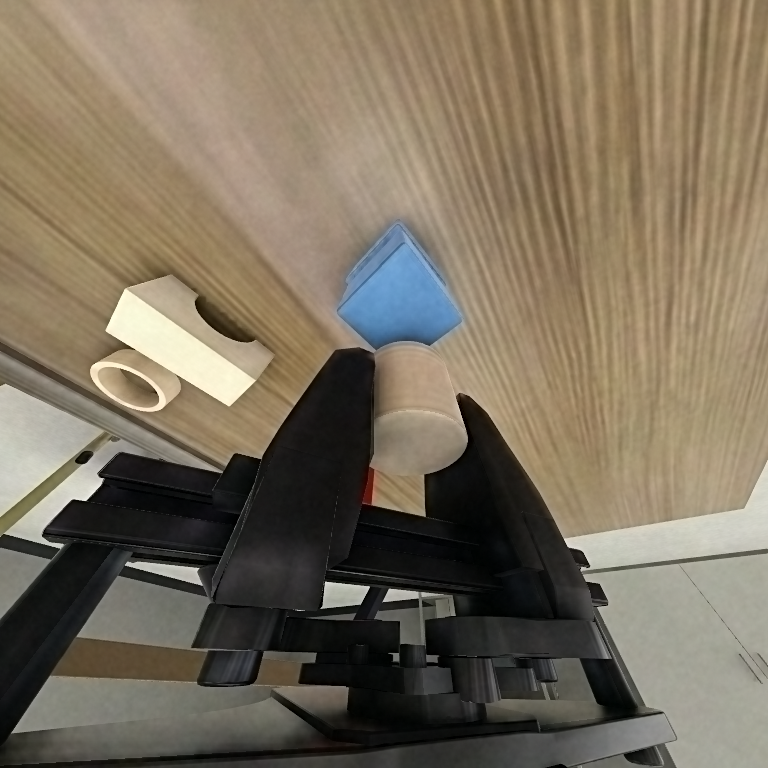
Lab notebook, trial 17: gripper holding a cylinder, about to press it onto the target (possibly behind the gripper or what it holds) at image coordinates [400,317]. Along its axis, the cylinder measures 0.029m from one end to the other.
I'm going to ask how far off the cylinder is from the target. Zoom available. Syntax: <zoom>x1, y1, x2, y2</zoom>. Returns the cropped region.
<zoom>210, 170, 590, 550</zoom>
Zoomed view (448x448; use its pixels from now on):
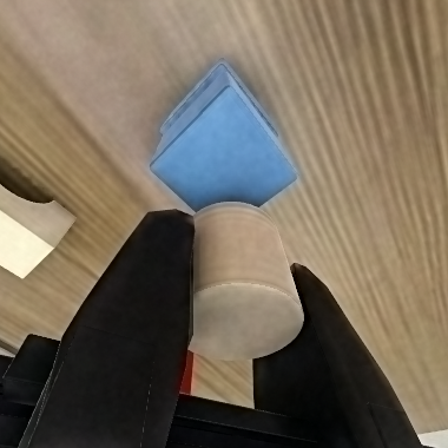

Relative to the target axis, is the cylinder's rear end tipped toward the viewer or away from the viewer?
away

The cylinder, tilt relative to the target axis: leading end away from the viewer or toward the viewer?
toward

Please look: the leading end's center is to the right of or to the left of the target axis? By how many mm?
0 mm

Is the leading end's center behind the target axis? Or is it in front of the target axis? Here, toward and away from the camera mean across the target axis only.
behind

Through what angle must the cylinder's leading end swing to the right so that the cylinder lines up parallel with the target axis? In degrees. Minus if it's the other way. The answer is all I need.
1
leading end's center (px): (228, 242)
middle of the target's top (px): (224, 173)
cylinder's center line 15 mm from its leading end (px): (232, 280)
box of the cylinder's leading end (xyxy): [179, 200, 278, 276]
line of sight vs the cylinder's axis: 39°
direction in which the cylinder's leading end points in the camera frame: [0.01, -0.66, 0.76]

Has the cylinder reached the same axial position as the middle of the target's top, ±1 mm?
no
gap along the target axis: 4 mm
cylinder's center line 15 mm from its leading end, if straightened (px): (230, 277)
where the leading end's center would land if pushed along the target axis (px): (228, 235)
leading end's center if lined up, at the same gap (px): (224, 179)
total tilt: 3°
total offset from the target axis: 20 mm
